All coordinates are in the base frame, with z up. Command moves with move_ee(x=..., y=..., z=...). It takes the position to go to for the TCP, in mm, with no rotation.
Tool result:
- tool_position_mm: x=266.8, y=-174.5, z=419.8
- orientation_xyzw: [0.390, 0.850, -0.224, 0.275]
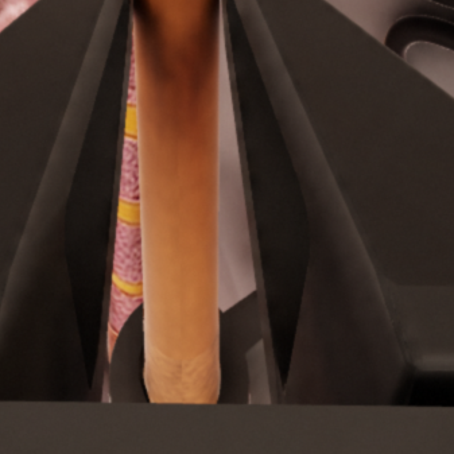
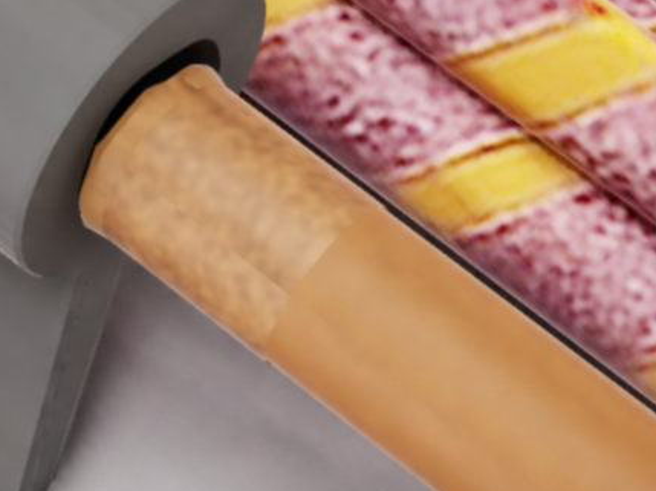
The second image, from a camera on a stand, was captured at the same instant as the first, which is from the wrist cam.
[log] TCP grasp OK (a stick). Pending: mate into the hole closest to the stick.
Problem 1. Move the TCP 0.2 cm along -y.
move_ee(x=266.8, y=-176.5, z=419.8)
